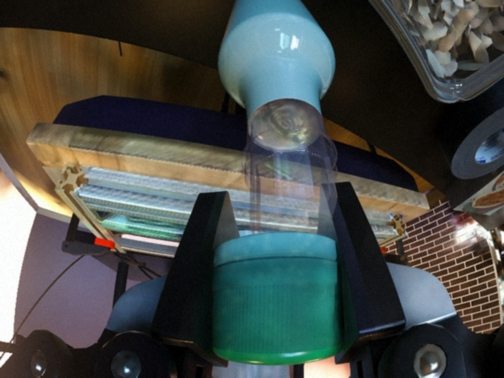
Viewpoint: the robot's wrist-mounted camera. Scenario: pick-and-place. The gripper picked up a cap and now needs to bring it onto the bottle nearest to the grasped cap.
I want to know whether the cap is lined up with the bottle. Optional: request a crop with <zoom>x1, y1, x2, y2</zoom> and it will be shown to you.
<zoom>160, 138, 400, 378</zoom>
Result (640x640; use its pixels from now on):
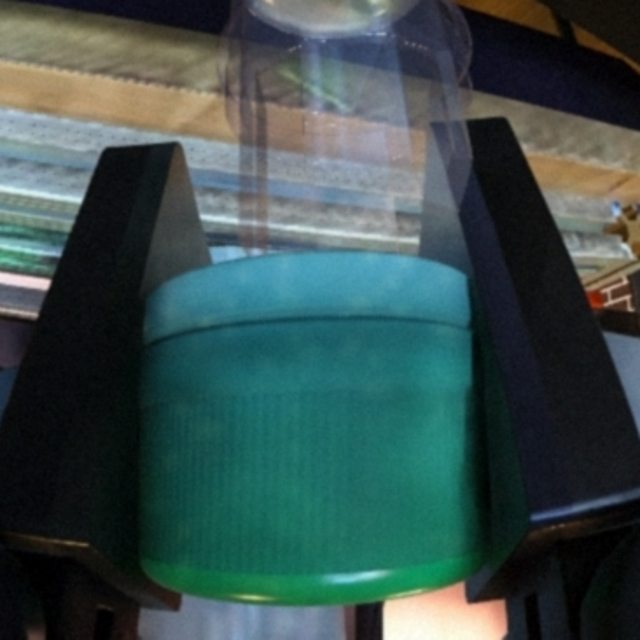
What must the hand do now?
Tilt the cap's back end 3 degrees away from the camera, pivoting on its leading end. Shift the cap 4.3 mm right and 1.7 mm away from the camera. Then slide it straight on.
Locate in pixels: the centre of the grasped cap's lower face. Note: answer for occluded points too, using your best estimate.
(311, 311)
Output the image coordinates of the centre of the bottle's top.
(361, 249)
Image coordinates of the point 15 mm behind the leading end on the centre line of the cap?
(315, 506)
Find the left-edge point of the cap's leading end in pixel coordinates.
(150, 316)
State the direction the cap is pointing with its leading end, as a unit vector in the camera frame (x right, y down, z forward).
[0.01, -0.83, 0.55]
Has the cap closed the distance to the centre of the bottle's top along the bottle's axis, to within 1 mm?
no
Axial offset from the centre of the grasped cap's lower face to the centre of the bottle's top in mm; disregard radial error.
5.5 mm
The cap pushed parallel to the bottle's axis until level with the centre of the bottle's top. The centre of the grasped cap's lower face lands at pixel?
(309, 245)
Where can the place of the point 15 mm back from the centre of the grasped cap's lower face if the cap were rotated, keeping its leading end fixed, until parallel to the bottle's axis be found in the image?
(314, 506)
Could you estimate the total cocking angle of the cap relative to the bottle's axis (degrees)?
3
